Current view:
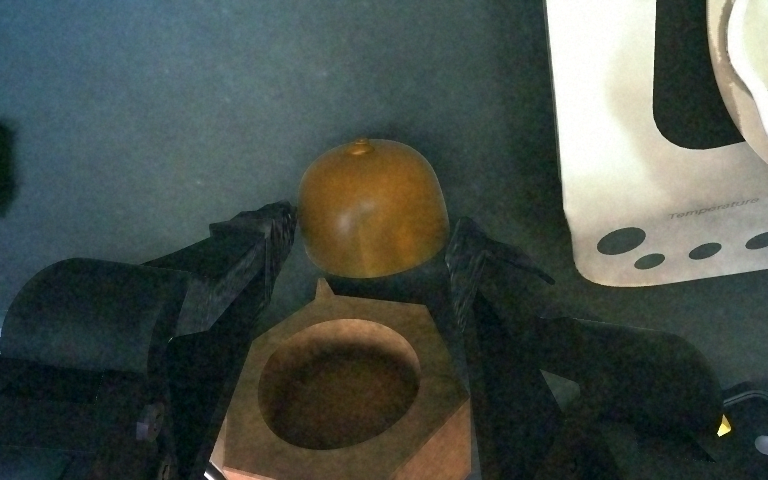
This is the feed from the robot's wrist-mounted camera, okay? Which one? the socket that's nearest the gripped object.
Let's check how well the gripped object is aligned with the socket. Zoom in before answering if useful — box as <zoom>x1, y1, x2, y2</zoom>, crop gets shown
<zoom>160, 30, 590, 460</zoom>
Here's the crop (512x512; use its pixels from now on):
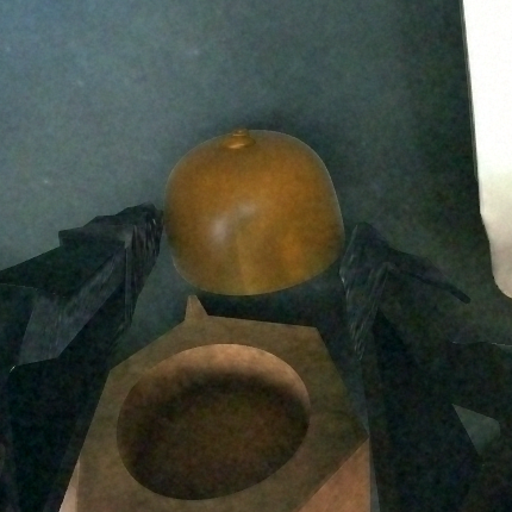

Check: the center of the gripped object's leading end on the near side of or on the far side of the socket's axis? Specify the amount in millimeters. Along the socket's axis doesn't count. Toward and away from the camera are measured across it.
23.1 mm to the far side

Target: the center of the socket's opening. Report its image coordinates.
(213, 409)

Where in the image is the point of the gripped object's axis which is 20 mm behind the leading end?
(247, 176)

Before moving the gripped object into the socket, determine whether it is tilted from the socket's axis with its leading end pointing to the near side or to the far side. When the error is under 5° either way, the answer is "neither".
neither

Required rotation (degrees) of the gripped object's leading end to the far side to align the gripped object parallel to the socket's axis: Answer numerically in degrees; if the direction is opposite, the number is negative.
-1

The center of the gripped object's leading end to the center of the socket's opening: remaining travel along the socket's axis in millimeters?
32.7 mm

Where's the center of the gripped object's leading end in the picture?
(258, 243)

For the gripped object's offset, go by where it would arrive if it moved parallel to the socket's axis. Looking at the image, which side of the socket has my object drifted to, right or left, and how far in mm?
Right, 20.1 mm

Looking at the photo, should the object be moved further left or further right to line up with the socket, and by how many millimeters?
Further left, 20.1 mm

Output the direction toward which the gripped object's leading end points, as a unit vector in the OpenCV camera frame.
[0.12, 0.81, 0.58]

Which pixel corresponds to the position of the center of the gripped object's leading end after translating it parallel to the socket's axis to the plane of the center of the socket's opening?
(271, 333)

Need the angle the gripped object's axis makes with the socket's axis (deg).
1
